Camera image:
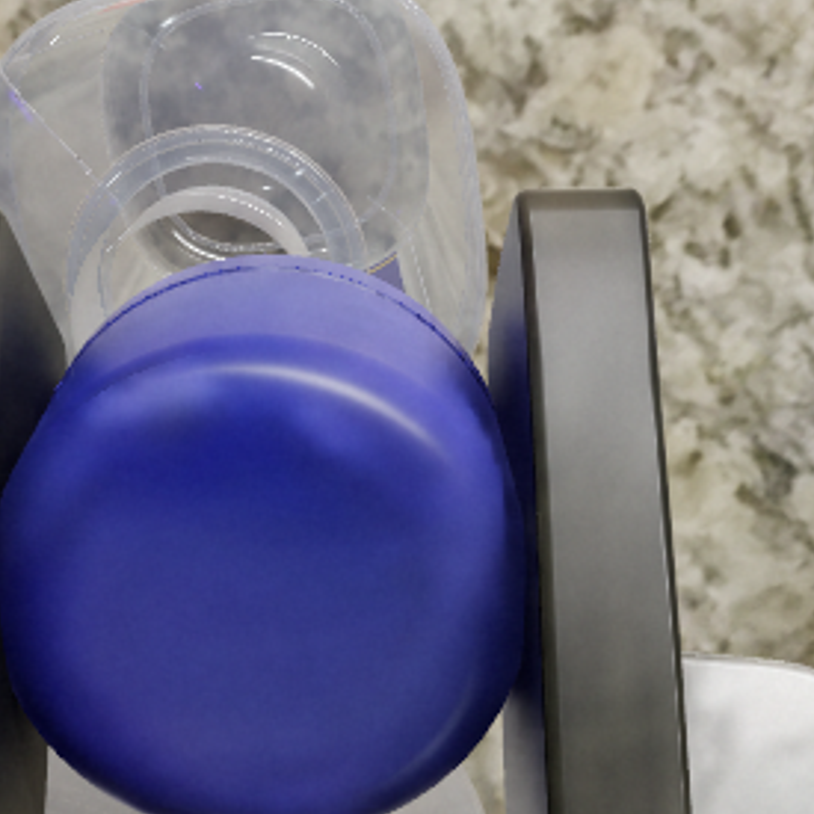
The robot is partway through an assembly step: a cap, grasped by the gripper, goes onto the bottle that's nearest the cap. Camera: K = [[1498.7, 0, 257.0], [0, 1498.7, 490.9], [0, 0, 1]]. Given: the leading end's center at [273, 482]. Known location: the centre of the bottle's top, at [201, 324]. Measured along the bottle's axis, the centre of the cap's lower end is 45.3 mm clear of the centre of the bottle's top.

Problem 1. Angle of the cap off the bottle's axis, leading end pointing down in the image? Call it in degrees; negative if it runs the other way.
-1
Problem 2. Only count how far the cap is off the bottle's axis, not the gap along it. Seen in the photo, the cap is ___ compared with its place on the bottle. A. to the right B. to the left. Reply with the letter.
A
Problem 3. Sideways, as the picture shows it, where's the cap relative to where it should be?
Too far right
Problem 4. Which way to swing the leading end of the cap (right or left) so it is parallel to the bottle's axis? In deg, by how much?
1 degree left
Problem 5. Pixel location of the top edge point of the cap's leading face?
[273, 252]
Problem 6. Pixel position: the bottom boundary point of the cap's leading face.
[272, 688]
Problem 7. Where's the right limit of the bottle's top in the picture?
[334, 325]
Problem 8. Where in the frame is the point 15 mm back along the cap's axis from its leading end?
[261, 572]
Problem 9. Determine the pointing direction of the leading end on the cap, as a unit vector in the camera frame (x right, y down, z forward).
[0.06, -0.35, 0.93]
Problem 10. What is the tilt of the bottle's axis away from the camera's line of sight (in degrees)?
14
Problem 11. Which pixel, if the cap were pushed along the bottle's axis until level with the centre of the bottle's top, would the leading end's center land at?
[289, 324]
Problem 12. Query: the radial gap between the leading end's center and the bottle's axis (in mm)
8.5
